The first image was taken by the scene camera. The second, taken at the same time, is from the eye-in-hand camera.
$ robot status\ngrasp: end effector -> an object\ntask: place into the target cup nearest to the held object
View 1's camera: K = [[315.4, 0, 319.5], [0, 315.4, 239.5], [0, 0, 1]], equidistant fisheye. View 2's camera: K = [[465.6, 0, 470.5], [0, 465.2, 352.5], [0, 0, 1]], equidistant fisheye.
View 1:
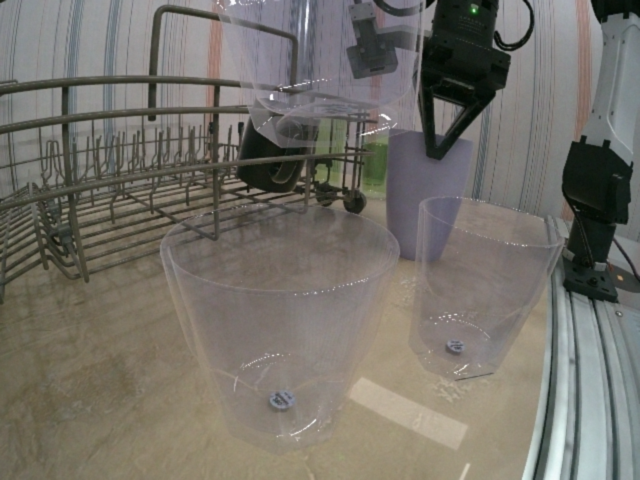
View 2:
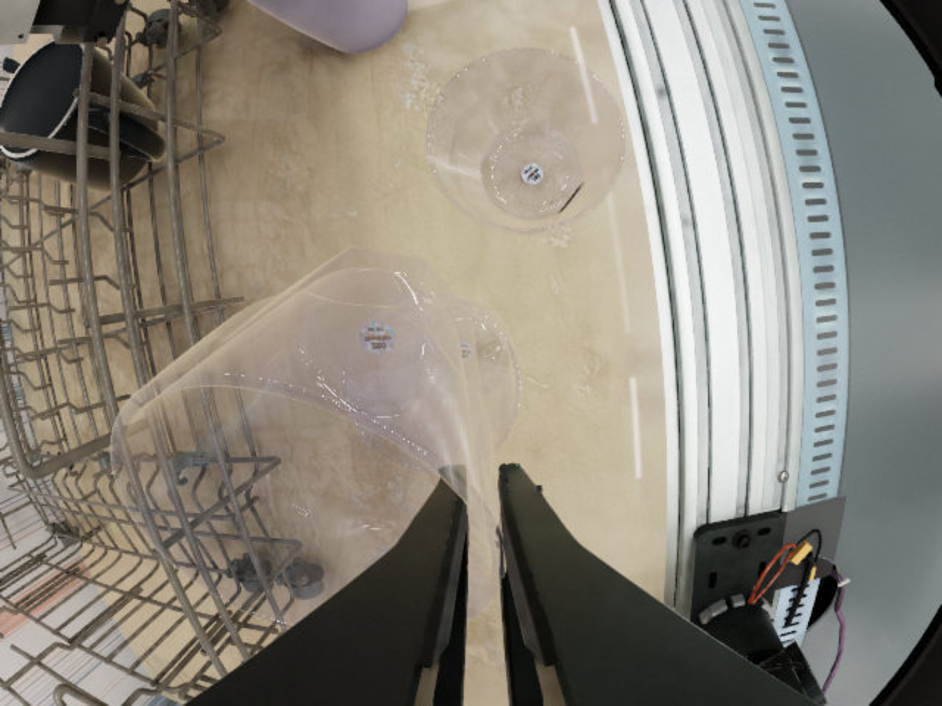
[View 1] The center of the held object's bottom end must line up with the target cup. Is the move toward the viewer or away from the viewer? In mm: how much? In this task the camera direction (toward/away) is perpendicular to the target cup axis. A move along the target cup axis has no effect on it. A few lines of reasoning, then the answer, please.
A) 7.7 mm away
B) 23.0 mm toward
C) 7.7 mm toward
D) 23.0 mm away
View 1: leading end at (337, 117), target cup at (279, 232)
View 2: leading end at (379, 333), target cup at (425, 387)
Let g be the gap along the axis, d the offset away from view 1's camera, and s the offset to the right in view 1
s ≈ 19.2 mm
In view 1 it looks 45.3 mm out along the axis: 0.94 g + 0.34 d - 0.03 s = 45.3
In view 2 it looks -24.3 mm across the axis (down is positive): -1.0 d - 0.07 s = -24.3
Solving: g = 40.5 mm, d = 23.0 mm
So: B
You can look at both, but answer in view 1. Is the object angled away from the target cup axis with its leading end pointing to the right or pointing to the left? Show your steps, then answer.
Leading end at (337, 117)
30 mm back along its center line: (329, 42)
If it were straight, that would be at (341, 44)
The difference has a component of 13.6 px to the left
At about 2.67 px/mm, that's 13.6 / 2.67 = 5.1 mm
Its tail end leans asin(5.1 / 30) = 10° that way, so its leading end points to the right
So: right
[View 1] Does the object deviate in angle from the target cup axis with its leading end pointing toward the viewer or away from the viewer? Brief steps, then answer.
If it were straight, the object would be seen about 91° from end-on
It's seen about 72° from end-on
Its tail end leans 91 - 72 = 19° toward the viewer, so its leading end points away from the viewer
So: away
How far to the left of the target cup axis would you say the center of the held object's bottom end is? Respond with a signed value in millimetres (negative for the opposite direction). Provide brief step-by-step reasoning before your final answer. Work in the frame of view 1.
Leading end at (337, 117), target cup at (279, 232)
Gap along the axis ≈ 40.5 mm
Pushed straight in, it lands at (331, 215)
Its miss has a component of 50.1 px to the right
Scale that way ≈ 2.61 px/mm
Offset = 50.1 / 2.61 = 19.2 mm
So: -19.2
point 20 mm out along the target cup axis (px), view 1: (280, 175)
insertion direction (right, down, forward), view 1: [-0.05, 0.93, 0.36]
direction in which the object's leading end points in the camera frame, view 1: [0.11, 0.76, 0.63]
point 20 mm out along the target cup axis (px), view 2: (412, 400)
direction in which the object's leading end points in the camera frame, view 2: [0.04, -0.51, 0.86]
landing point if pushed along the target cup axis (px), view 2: (413, 319)
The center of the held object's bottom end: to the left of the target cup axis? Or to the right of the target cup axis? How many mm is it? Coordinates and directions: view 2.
4.6 mm left
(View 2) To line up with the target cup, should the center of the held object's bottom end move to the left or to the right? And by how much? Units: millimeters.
4.6 mm right
